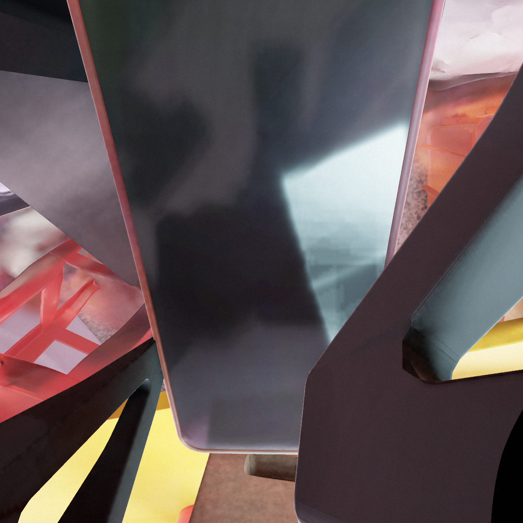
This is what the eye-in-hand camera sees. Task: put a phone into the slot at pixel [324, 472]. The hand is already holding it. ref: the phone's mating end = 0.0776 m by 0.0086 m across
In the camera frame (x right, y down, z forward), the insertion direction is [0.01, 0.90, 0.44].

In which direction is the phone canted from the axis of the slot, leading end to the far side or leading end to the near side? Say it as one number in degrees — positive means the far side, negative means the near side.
-1
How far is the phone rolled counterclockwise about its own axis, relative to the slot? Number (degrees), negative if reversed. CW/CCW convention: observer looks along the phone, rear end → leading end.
6
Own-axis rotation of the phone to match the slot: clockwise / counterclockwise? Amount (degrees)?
6 degrees clockwise
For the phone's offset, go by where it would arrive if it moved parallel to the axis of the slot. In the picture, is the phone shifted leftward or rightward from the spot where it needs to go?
It's shifted leftward.
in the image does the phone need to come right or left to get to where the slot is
right
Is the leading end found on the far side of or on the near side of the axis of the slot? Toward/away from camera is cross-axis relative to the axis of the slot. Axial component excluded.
near side
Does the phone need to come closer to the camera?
No.
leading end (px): [267, 446]
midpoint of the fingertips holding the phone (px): [266, 349]
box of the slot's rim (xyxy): [245, 451, 411, 495]
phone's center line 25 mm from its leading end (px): [267, 408]
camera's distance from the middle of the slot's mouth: 18.0 cm
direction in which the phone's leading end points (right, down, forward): [0.01, 0.90, 0.43]
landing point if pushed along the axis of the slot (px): [268, 479]
